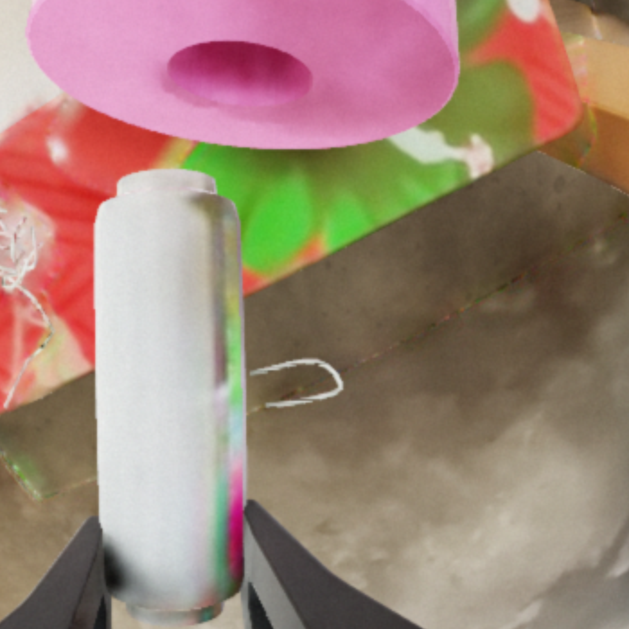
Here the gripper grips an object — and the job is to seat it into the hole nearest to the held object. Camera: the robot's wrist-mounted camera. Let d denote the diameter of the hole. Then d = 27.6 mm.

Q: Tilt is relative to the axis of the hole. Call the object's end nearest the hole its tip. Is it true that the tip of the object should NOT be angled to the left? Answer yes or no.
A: yes
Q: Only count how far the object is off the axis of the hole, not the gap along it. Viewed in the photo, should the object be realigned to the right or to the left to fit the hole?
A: Right
